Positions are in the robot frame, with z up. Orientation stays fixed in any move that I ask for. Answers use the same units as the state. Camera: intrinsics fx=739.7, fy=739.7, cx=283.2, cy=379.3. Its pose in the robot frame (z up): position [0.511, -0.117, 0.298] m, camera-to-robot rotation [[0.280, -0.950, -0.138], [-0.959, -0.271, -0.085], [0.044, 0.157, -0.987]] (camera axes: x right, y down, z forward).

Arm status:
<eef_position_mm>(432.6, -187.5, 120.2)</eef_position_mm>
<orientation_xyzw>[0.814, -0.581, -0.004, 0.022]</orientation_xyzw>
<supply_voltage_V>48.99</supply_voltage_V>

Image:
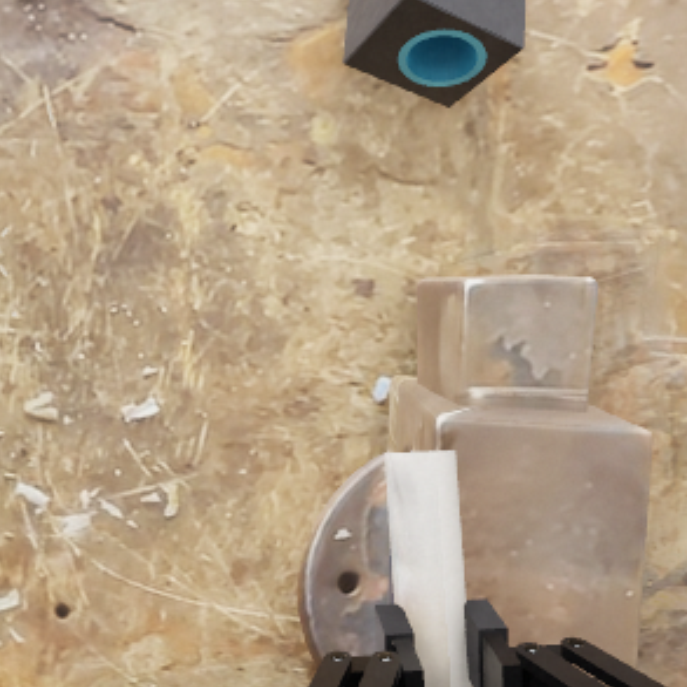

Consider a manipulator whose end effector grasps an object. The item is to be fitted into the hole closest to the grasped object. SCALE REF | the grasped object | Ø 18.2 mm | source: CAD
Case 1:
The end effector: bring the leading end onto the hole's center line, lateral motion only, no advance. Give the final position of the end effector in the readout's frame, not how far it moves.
(432.5, -187.3, 120.1)
